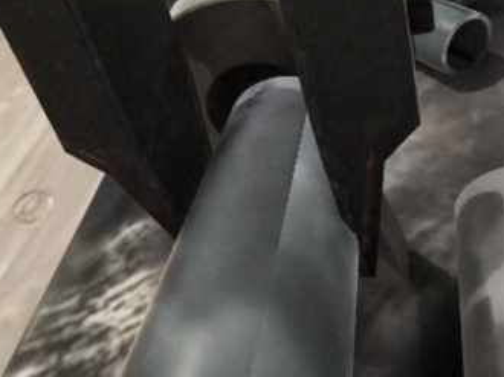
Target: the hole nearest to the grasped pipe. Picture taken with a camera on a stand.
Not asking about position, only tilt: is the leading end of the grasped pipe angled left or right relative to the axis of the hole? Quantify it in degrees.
1.8° right

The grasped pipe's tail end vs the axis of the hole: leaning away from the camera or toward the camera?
Toward

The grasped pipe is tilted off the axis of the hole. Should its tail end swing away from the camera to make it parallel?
Yes

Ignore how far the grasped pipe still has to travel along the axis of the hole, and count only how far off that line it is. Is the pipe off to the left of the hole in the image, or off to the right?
It's off to the right.

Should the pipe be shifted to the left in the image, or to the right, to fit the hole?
It should be shifted to the left.

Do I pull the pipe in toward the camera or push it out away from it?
Push it out away from the camera, 5.5 mm.

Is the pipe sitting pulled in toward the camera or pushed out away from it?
Pulled in toward the camera, 5.5 mm.

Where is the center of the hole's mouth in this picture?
(267, 113)

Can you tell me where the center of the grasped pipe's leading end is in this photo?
(295, 132)

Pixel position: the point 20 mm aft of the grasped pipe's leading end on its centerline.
(278, 209)

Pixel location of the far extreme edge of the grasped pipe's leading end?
(284, 178)

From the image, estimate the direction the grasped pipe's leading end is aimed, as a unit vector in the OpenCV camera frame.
[0.19, -0.56, 0.81]

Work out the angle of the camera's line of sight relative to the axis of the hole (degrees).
44.1

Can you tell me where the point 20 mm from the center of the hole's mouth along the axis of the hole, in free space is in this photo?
(248, 185)

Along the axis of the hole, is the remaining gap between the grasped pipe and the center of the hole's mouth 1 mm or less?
No

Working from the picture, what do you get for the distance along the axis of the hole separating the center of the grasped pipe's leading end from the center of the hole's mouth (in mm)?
8.9

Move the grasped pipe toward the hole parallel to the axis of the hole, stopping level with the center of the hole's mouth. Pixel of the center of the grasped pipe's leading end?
(301, 102)
